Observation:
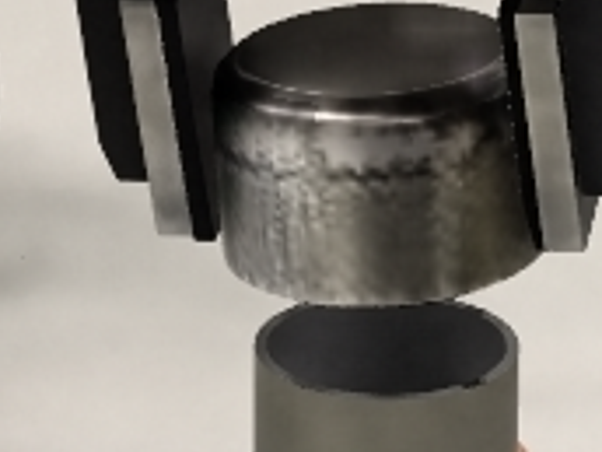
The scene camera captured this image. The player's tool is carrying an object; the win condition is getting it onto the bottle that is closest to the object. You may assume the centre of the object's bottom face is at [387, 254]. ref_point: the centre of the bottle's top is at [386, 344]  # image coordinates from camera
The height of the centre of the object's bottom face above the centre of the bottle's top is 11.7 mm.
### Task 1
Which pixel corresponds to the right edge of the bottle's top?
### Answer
[521, 344]
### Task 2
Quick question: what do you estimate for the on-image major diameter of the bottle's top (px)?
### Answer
263 px
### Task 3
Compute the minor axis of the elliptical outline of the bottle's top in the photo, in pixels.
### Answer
107 px
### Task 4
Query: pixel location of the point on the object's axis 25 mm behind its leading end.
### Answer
[374, 59]
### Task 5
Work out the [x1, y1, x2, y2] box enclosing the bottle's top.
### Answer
[254, 291, 517, 398]
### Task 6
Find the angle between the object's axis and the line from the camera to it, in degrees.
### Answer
68 deg
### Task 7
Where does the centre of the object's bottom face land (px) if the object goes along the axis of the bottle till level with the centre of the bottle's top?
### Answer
[387, 344]
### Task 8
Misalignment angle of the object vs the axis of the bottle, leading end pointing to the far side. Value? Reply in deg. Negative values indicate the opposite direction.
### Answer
-2
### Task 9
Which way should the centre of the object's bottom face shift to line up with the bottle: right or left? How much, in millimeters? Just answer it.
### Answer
left, 0.1 mm
